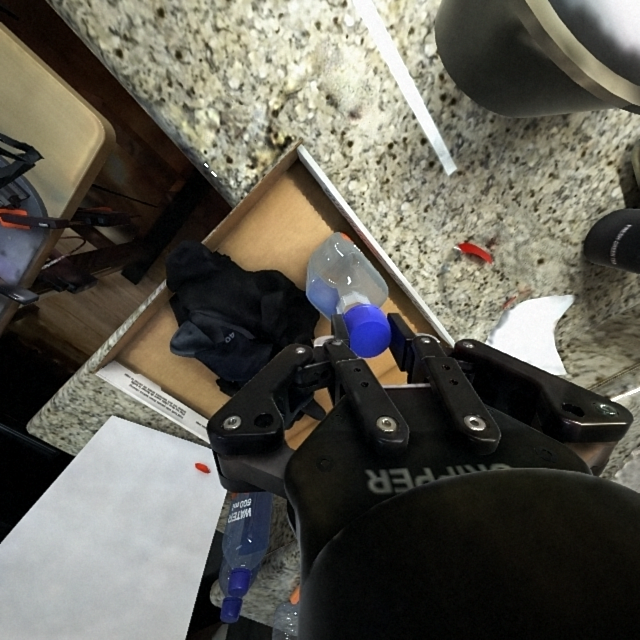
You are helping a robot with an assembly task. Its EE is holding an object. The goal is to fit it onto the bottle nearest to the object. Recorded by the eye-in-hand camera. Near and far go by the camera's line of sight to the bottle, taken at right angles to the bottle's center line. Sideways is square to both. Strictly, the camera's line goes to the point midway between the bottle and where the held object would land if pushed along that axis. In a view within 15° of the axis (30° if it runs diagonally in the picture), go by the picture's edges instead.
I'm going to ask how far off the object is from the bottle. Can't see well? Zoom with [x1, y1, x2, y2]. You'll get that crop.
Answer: [310, 260, 410, 360]
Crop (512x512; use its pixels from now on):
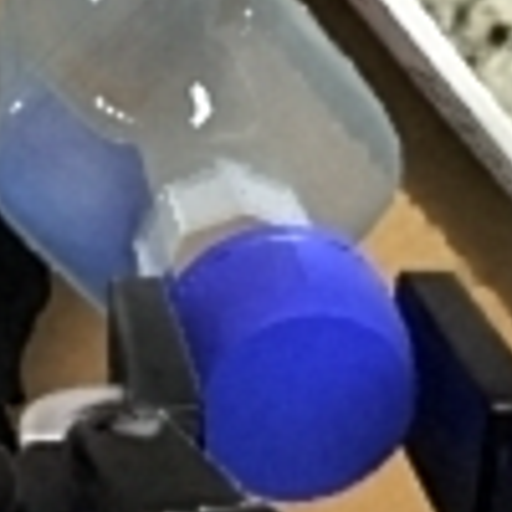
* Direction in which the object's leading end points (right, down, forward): [-0.04, -0.40, 0.91]

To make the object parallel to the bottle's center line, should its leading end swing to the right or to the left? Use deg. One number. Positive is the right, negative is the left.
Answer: 1

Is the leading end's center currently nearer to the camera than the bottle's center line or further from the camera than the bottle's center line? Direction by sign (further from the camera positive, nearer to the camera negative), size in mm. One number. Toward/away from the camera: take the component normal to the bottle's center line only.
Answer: 2.5

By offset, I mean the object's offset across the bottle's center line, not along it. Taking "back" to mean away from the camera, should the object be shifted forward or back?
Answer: forward
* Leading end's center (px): [271, 333]
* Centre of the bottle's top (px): [239, 290]
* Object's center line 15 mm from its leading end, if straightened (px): [294, 388]
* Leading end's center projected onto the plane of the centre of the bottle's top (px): [258, 299]
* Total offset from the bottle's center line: 3.1 mm
